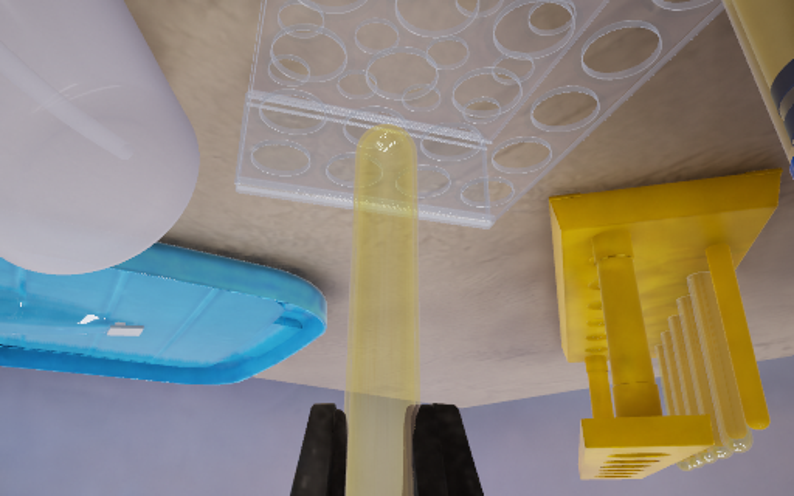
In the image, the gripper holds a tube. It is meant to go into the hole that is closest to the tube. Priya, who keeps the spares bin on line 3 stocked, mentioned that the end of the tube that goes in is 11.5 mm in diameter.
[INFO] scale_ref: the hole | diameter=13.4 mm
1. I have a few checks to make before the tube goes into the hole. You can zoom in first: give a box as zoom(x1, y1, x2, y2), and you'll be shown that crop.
zoom(140, 0, 580, 440)
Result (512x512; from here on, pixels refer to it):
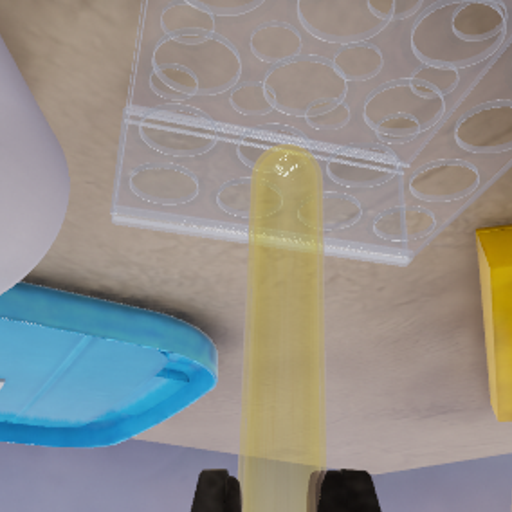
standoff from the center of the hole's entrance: 1.1 cm
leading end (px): (287, 150)

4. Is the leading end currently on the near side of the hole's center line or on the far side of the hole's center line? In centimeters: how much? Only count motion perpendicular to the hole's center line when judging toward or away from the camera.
0.2 cm to the far side
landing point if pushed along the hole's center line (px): (287, 98)

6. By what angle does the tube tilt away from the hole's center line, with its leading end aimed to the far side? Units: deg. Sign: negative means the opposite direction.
1
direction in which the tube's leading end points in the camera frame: [0.01, -0.91, 0.42]
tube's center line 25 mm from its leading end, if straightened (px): (286, 291)
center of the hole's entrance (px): (304, 90)
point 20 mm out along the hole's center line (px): (305, 193)
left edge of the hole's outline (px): (264, 90)
